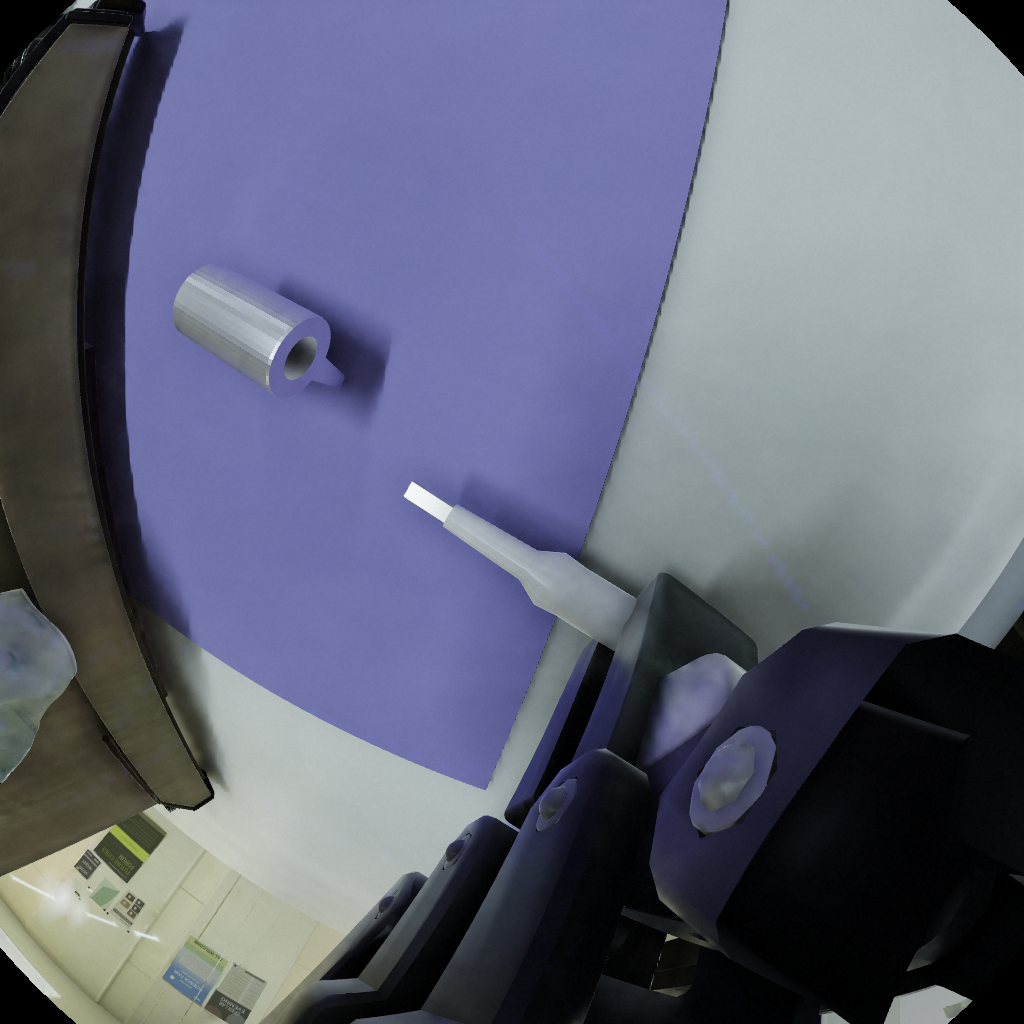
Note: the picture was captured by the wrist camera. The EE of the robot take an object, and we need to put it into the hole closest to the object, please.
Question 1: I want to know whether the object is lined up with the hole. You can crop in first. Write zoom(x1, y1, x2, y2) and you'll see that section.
zoom(200, 200, 630, 630)
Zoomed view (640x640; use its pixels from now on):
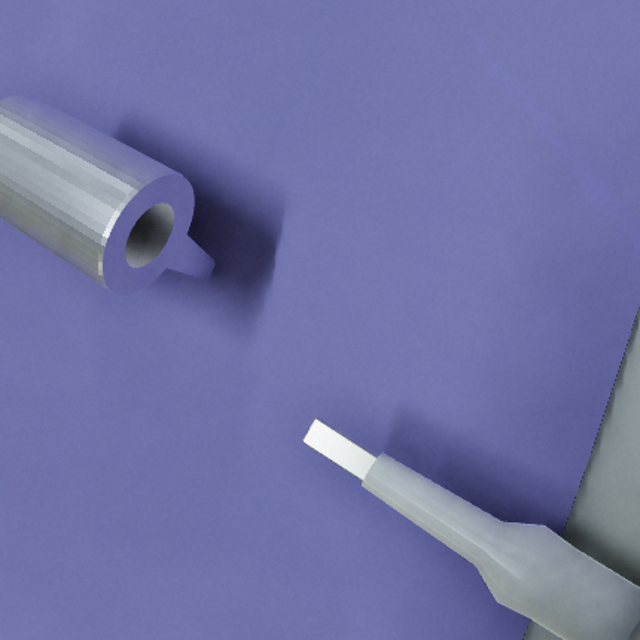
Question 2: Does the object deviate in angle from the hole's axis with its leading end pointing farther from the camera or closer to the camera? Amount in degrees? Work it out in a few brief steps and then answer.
If it were straight, the object would be seen about 77° from end-on
It's seen about 76° from end-on
Its tail end leans 77 - 76 = 1° closer to the camera, so its leading end points farther from the camera
Answer: farther, 1 degree
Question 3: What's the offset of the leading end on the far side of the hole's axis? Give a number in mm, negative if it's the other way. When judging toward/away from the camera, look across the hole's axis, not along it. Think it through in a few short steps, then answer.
Leading end at [309, 428], hole at [150, 235]
Gap along the axis ≈ 25.2 mm
Pushed straight in, it lands at [132, 313]
Its miss has a component of 26.3 px farther from the camera
Scale that way ≈ 4.57 px/mm
Offset = 26.3 / 4.57 = 5.8 mm
Answer: 5.8
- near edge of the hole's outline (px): [134, 223]
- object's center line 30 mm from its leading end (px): [555, 585]
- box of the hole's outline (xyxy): [125, 202, 174, 267]
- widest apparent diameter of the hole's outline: 73 px
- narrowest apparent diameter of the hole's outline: 37 px
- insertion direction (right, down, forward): [-0.85, -0.53, 0.01]
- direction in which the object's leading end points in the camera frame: [-0.84, -0.53, 0.02]
